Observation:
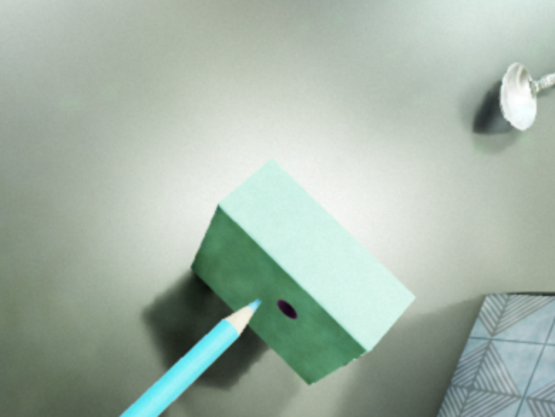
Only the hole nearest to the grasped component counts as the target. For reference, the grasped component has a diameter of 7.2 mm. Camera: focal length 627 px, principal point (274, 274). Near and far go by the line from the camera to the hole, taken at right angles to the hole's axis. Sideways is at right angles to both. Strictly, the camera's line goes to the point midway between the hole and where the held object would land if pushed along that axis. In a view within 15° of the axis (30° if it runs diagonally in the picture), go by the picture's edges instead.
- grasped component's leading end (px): (260, 299)
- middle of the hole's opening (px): (287, 309)
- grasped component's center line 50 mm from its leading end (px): (145, 410)
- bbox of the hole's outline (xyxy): [278, 300, 296, 318]
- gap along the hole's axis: 5.4 mm
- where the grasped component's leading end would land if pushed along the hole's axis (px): (271, 289)
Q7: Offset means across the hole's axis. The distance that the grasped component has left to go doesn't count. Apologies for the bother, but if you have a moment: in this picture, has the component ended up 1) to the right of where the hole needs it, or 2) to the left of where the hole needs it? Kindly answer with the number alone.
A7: 2
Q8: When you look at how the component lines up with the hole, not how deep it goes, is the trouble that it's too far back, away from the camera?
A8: No
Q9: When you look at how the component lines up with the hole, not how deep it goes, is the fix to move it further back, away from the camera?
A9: Yes
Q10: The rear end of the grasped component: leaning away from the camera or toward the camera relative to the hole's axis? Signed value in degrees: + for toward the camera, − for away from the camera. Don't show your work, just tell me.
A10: 3
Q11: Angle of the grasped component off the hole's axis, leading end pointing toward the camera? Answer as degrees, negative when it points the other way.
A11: -3
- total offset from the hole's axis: 8.6 mm
